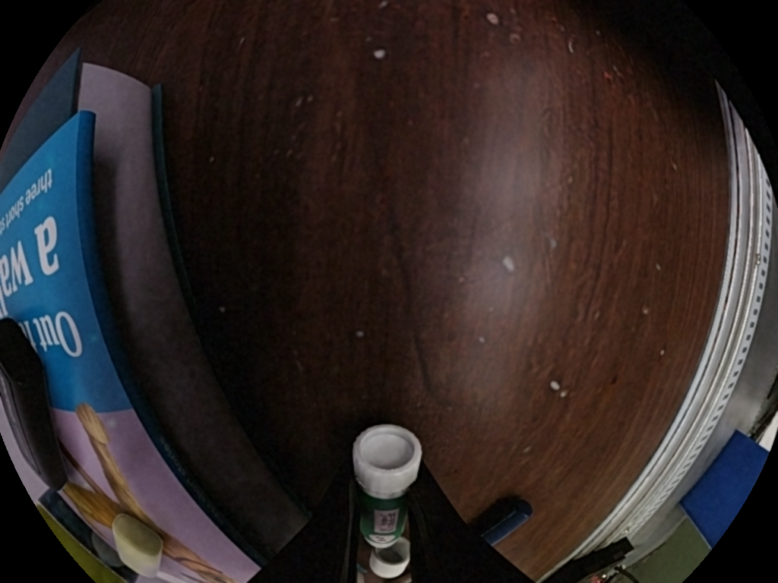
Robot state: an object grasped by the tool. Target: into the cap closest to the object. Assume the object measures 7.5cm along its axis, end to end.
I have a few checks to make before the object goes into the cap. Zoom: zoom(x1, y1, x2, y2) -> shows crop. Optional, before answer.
zoom(310, 443, 450, 583)
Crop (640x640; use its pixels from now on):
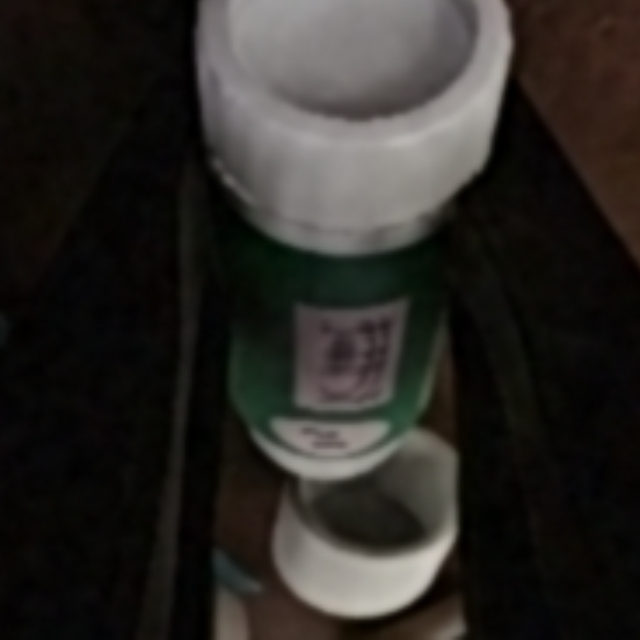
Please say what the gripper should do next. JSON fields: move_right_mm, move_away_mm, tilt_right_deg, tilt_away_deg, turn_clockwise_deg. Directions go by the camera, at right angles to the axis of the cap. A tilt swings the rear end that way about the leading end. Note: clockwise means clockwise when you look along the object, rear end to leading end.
{"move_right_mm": 7.3, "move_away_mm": -1.3, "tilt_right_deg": 3, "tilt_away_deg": 10, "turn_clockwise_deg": 0}
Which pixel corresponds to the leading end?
(327, 418)
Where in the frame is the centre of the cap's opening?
(379, 485)
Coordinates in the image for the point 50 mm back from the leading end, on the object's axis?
(341, 210)
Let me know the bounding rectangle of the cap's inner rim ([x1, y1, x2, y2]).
[301, 424, 456, 548]
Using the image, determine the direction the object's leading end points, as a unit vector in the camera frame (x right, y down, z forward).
[-0.04, 0.93, 0.37]
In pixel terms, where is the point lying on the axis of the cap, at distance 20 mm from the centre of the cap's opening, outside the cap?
(408, 407)
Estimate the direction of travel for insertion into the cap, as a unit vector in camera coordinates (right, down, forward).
[-0.13, 0.97, 0.23]
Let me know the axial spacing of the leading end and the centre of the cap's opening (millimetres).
10.9 mm
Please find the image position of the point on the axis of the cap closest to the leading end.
(394, 445)
